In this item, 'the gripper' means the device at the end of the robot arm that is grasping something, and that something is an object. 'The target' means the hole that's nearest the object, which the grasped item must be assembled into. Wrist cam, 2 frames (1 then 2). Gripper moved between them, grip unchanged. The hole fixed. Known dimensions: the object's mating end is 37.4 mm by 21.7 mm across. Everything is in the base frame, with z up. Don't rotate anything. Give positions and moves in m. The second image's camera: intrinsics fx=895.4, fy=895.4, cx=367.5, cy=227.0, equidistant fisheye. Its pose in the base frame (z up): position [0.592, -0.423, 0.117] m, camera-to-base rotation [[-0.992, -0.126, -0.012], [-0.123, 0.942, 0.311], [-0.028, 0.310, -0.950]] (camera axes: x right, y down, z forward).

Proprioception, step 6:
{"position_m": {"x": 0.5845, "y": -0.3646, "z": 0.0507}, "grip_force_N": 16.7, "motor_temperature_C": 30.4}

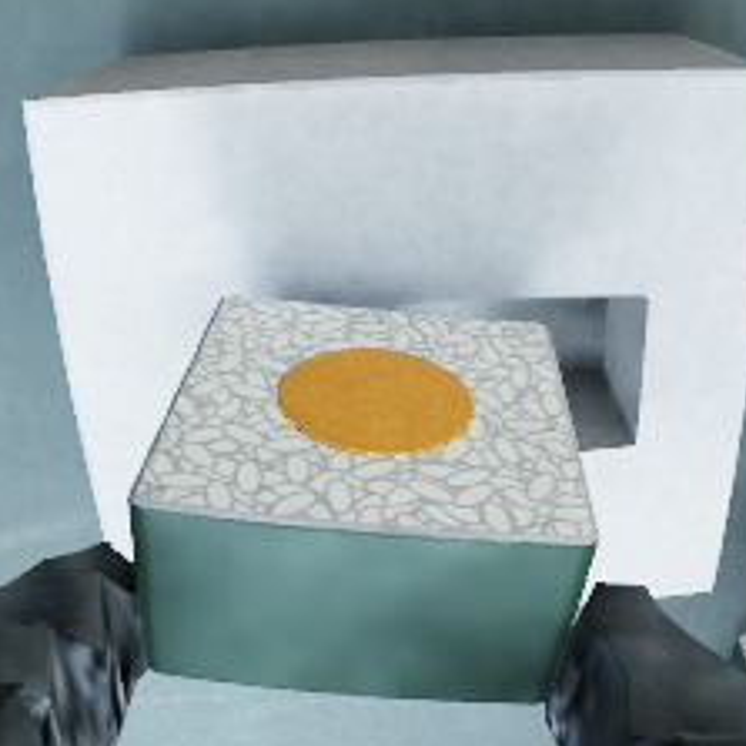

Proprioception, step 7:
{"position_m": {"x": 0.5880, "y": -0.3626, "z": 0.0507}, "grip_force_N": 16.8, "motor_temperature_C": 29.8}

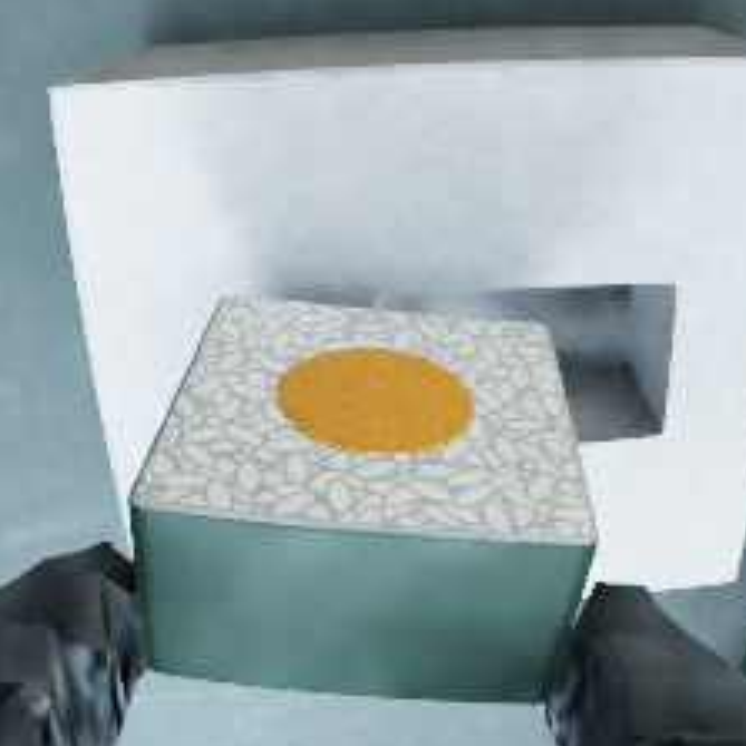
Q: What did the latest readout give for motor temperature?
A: 29.8 C

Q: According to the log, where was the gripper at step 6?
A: {"x": 0.5845, "y": -0.3646, "z": 0.0507}

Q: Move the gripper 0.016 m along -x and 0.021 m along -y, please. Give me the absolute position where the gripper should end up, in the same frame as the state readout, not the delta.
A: {"x": 0.5720, "y": -0.3836, "z": 0.0507}

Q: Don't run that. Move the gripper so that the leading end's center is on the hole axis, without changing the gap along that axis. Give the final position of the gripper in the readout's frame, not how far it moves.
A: {"x": 0.5683, "y": -0.3613, "z": 0.0507}
